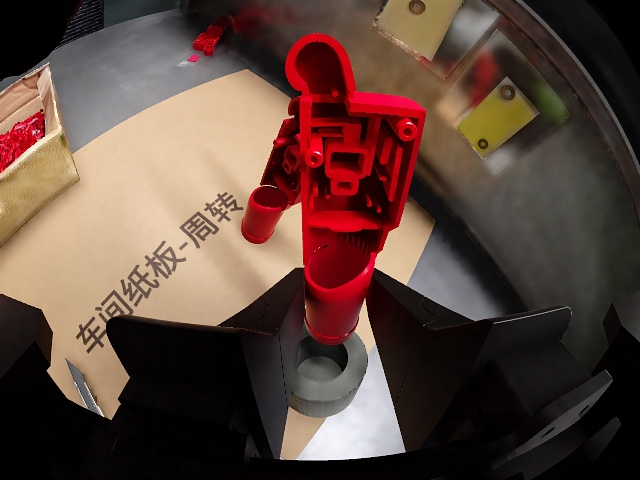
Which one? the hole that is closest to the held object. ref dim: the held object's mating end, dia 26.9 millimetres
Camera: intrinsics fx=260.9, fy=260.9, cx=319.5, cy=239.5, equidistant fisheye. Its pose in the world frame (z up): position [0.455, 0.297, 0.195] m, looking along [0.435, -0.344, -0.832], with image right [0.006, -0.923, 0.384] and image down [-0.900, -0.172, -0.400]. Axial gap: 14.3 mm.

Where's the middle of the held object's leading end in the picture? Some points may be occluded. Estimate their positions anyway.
(330, 322)
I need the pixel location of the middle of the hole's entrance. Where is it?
(320, 356)
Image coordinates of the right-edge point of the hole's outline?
(348, 358)
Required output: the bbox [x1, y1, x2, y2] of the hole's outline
[293, 333, 348, 381]
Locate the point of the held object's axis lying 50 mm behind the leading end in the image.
(338, 261)
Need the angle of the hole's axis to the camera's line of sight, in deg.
26 degrees
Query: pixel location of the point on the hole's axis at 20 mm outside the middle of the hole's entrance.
(321, 338)
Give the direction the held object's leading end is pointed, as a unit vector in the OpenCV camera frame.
[-0.03, 0.70, 0.71]
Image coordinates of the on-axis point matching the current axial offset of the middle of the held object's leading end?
(321, 344)
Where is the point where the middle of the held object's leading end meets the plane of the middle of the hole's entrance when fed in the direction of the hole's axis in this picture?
(329, 336)
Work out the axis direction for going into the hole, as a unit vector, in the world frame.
[-0.43, -0.32, -0.84]
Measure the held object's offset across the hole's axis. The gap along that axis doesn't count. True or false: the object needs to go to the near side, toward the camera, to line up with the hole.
True
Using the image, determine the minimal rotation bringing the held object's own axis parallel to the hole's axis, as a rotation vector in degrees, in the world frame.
[0, 6, -2]
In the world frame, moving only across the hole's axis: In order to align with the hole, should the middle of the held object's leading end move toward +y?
yes
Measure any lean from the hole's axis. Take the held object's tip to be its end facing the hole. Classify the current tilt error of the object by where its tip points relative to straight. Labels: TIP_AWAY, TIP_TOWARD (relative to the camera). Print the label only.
TIP_AWAY
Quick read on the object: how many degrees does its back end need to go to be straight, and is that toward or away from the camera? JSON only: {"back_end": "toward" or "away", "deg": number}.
{"back_end": "away", "deg": 7}
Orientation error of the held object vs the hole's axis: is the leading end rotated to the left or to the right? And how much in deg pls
left, 1 degree
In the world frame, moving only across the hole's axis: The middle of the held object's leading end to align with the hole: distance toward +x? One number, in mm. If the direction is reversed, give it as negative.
-12
